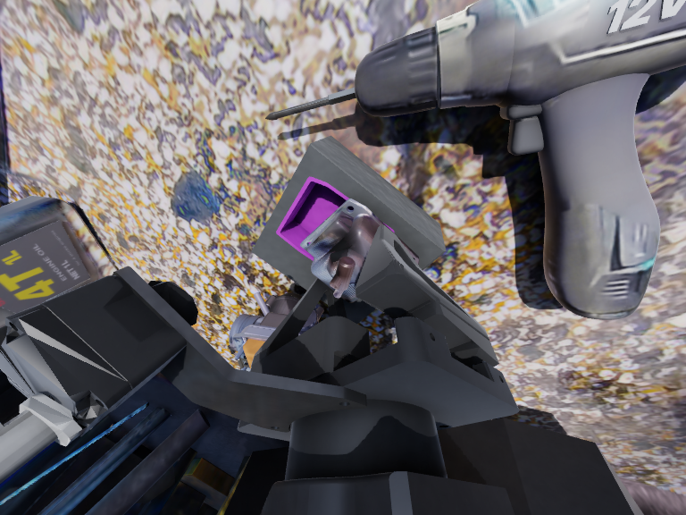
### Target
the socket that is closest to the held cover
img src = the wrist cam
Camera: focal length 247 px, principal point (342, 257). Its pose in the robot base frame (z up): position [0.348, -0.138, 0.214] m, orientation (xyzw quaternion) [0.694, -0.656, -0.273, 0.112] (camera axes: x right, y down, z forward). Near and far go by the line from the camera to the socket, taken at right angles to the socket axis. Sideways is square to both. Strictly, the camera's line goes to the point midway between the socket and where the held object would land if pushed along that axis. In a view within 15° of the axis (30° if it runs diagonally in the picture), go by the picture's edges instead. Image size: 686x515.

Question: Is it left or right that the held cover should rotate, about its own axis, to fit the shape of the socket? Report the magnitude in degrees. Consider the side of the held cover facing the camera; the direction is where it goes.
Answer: left, 10 degrees

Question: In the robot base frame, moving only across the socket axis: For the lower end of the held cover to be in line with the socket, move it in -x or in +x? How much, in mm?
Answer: +x, 6.6 mm

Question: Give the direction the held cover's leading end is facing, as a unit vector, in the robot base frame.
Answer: [0.06, 0.07, -1.00]

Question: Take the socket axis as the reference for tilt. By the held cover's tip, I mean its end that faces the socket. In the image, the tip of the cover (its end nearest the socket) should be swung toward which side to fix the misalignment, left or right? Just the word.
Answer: right

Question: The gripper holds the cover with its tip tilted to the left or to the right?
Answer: The tip is tilted to the left.

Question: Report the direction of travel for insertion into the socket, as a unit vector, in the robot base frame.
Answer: [0.00, 0.00, -1.00]

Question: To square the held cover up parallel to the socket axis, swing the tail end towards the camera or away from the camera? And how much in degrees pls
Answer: towards, 2 degrees

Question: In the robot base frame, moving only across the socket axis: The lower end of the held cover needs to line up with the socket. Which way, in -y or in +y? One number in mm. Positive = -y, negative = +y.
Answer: -23.1
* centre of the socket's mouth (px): (332, 233)
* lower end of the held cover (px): (359, 250)
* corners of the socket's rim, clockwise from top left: (315, 173), (392, 233), (345, 282), (278, 234)
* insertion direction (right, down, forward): [0.23, -0.51, 0.83]
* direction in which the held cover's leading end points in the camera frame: [0.17, -0.57, 0.81]
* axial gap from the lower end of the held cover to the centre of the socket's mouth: 9.1 mm
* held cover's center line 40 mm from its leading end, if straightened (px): (347, 282)
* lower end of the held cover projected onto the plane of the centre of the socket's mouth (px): (361, 244)
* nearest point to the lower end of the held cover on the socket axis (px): (328, 239)
